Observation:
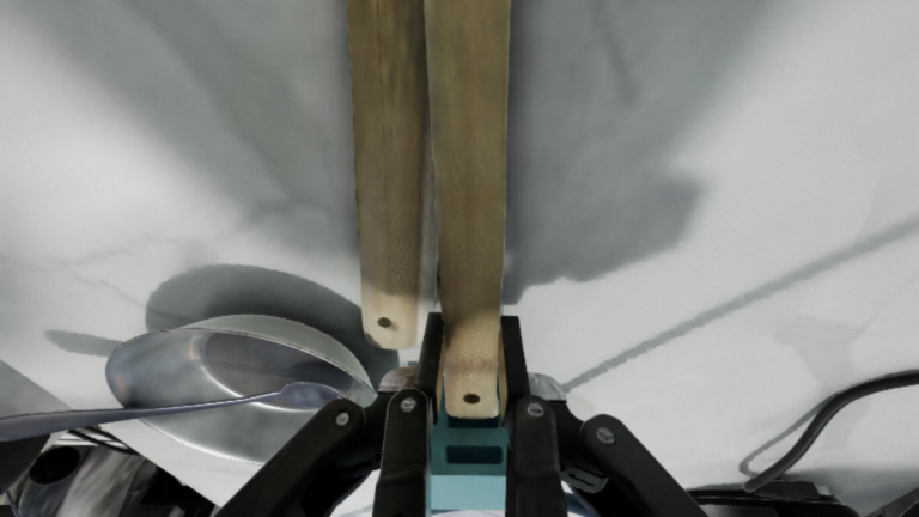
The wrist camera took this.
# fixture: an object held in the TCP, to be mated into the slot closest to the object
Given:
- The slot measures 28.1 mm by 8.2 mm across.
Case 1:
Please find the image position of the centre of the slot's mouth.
x=473, y=420
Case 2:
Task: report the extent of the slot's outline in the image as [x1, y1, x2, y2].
[446, 412, 500, 428]
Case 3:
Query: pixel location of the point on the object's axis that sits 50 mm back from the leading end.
x=472, y=350
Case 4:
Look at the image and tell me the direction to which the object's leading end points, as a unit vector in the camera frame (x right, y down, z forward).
[0.02, 0.83, 0.56]
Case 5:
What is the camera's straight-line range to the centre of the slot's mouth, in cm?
19.3 cm
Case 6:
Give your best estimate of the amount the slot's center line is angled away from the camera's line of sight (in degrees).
27.3°
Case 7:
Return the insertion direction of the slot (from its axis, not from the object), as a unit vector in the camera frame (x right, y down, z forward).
[0.02, 0.80, 0.60]
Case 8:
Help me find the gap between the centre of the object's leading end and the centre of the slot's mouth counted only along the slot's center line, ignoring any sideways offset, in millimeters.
3 mm
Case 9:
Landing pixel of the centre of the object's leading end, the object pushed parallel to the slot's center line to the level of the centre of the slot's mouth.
x=472, y=417
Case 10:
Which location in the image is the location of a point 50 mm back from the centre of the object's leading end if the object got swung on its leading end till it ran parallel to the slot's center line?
x=472, y=354
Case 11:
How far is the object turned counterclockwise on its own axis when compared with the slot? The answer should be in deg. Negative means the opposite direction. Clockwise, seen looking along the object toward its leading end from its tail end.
-1.6
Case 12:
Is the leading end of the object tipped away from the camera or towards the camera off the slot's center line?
towards
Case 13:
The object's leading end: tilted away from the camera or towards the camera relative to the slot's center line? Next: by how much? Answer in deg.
towards, 2.4°
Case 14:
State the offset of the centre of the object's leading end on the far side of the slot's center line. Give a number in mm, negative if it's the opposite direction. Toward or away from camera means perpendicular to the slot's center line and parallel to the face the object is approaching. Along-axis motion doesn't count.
2
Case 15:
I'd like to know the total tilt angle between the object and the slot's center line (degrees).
2.4°
